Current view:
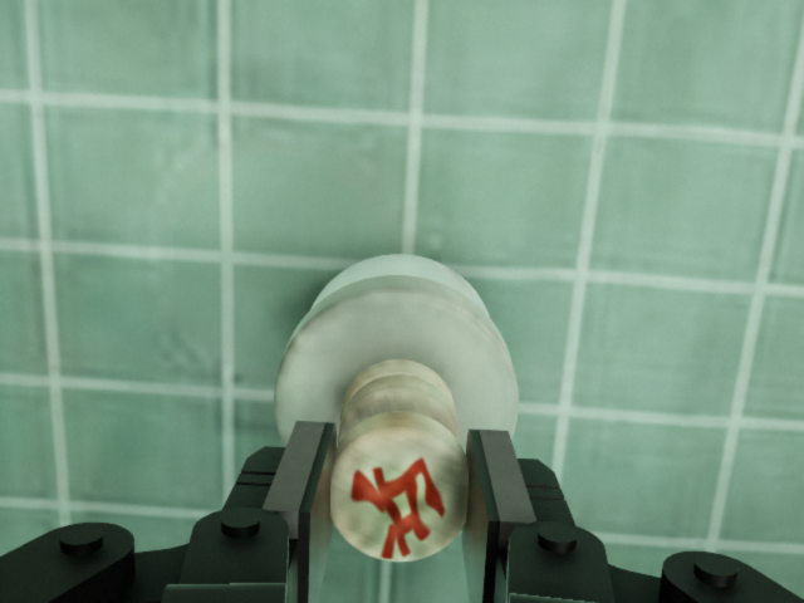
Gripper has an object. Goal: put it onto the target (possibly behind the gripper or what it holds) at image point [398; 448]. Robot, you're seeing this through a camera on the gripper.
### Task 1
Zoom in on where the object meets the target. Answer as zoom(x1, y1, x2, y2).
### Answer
zoom(260, 330, 530, 600)
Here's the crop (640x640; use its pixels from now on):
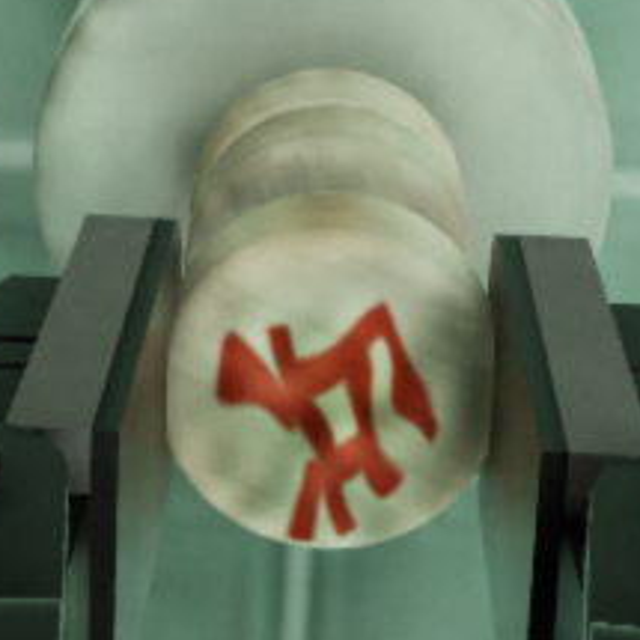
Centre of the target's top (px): (328, 278)
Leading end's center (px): (331, 339)
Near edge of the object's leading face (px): (337, 185)
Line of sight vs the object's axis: 25.0 deg
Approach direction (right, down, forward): [0.01, -0.29, 0.96]
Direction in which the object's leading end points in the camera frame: [0.01, -0.24, 0.97]
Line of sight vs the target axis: 26.6 deg
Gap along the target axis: 19.1 mm
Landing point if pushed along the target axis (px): (335, 231)
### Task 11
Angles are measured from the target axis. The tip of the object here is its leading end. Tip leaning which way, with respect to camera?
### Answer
Away from the camera.
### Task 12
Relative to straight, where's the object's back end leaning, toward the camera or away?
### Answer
It's leaning toward the camera.
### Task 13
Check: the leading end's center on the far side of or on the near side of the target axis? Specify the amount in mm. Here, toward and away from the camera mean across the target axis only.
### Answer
Near side, 4.5 mm
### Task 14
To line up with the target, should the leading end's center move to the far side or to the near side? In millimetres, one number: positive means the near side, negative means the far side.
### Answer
-4.5
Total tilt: 3.2 deg
